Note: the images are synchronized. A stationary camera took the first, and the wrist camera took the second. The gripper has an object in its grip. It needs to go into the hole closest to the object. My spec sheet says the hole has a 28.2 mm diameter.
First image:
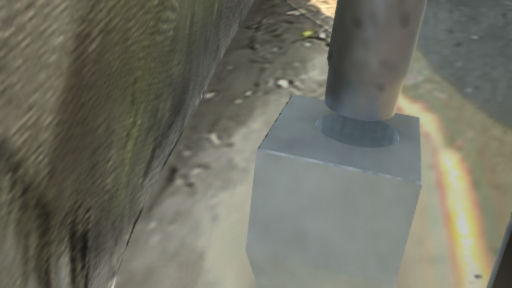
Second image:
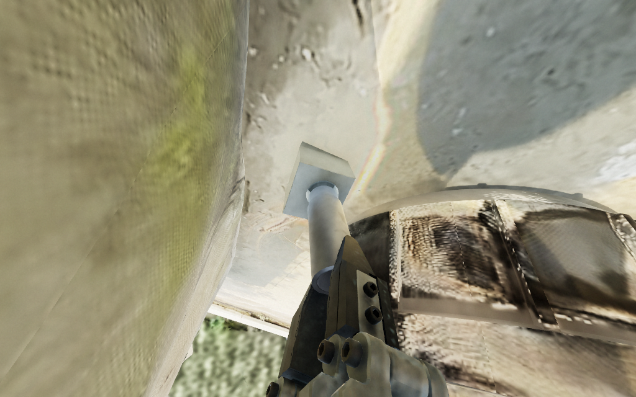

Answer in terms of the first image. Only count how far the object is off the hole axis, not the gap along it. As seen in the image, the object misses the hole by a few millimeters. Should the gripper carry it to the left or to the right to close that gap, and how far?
To the right, 1 mm

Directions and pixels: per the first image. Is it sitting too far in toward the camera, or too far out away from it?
Too far out away from it

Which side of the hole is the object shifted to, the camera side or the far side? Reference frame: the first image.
The far side, 2 mm.
